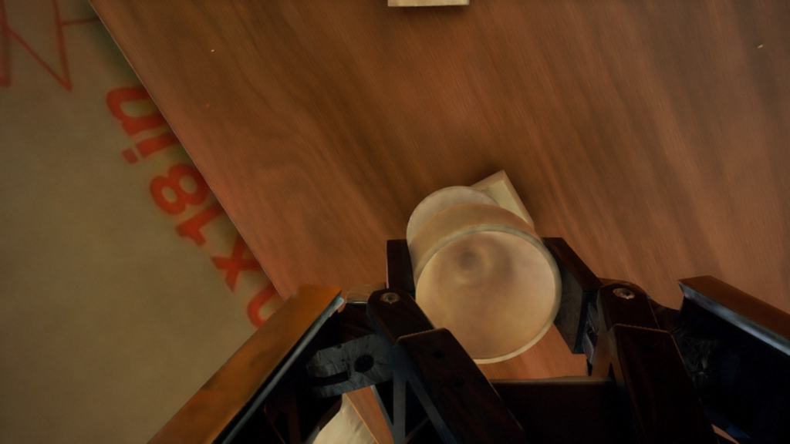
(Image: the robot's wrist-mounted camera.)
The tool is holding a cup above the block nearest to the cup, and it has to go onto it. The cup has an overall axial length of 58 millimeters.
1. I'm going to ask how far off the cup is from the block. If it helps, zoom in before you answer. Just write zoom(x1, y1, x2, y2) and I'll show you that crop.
zoom(330, 110, 570, 350)
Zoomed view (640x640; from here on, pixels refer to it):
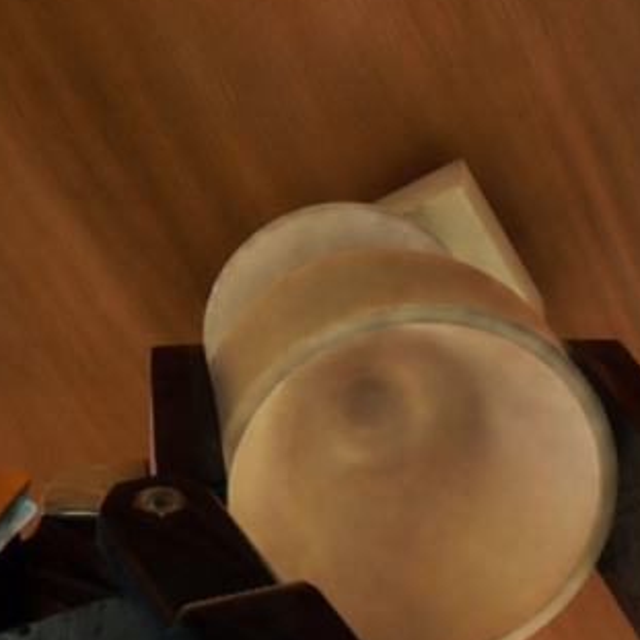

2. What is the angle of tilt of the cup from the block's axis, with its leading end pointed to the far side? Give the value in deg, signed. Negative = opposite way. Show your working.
Leading end at (337, 331)
50 mm back along its center line: (402, 472)
If it were straight, that would be at (300, 502)
The difference has a component of 39.1 px to the near side
At about 7.27 px/mm, that's 39.1 / 7.27 = 5.4 mm
Its tail end leans asin(5.4 / 50) = 6° that way, so its leading end points to the far side
Answer: 6

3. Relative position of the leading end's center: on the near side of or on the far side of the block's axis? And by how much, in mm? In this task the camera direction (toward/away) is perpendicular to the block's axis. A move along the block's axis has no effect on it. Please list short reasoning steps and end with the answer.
Leading end at (337, 331), block at (421, 302)
Gap along the axis ≈ 10.3 mm
Pushed straight on, it lands at (342, 305)
Its miss has a component of 13.4 px to the far side
Scale that way ≈ 5.75 px/mm
Offset = 13.4 / 5.75 = 2.3 mm
Answer: Far side, 2.3 mm
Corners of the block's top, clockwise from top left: (295, 267), (460, 182), (550, 338), (386, 413)
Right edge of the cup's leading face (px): (469, 341)
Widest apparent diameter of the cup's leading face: 271 px
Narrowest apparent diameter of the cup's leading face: 250 px
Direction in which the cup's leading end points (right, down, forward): [-0.03, -0.31, 0.95]
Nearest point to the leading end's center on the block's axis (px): (419, 329)
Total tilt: 14°
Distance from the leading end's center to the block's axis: 12.5 mm
